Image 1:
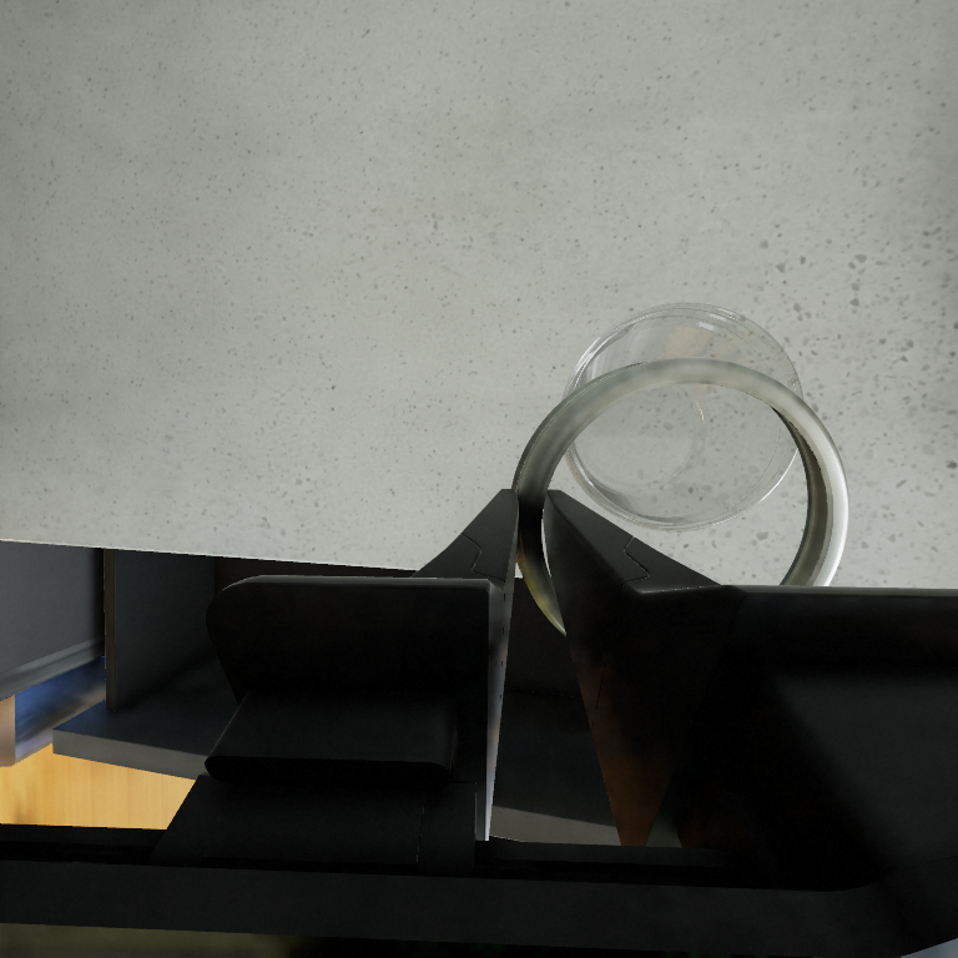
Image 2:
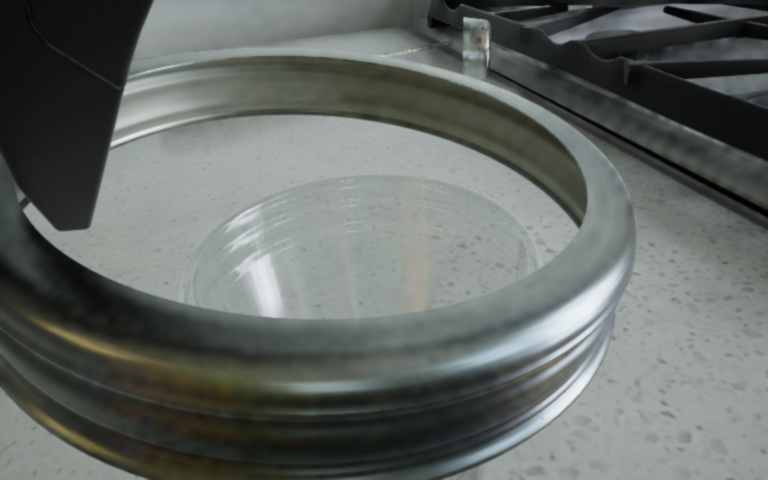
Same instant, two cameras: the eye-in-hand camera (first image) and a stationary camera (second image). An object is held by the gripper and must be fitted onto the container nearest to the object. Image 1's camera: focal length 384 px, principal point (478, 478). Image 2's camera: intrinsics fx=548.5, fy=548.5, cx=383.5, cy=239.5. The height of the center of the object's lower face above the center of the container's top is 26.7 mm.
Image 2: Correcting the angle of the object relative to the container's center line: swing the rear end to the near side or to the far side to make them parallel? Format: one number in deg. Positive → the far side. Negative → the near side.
4

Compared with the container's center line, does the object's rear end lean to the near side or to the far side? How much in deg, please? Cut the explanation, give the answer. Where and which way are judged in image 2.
near side, 4 degrees

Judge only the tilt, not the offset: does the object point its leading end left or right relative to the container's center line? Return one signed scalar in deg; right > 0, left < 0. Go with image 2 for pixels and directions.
-8

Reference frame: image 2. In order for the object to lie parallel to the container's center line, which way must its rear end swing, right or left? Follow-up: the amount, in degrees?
left, 8 degrees

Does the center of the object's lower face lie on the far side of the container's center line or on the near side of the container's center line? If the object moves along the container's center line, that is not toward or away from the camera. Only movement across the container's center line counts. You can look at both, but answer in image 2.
near side

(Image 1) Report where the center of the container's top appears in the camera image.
(679, 418)

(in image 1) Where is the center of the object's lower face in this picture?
(657, 514)

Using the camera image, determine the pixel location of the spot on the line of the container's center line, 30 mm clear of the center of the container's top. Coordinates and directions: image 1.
(717, 406)

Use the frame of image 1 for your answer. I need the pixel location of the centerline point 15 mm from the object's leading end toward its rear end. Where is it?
(682, 527)

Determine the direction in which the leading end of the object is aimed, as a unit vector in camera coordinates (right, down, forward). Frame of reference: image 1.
[0.03, -0.14, 0.99]

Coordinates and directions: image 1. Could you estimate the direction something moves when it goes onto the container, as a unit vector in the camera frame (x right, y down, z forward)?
[0.15, -0.04, 0.99]

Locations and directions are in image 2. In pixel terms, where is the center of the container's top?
(360, 247)

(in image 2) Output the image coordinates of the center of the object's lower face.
(317, 226)

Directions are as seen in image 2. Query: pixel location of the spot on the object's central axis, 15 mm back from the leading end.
(320, 138)

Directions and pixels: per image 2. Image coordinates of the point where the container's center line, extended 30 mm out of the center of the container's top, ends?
(349, 126)

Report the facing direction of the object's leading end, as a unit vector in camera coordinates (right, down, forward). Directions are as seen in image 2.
[-0.10, 0.81, 0.57]

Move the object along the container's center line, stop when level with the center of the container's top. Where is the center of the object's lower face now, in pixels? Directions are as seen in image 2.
(334, 352)

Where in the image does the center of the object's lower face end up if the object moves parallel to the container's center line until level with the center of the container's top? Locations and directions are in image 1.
(635, 504)
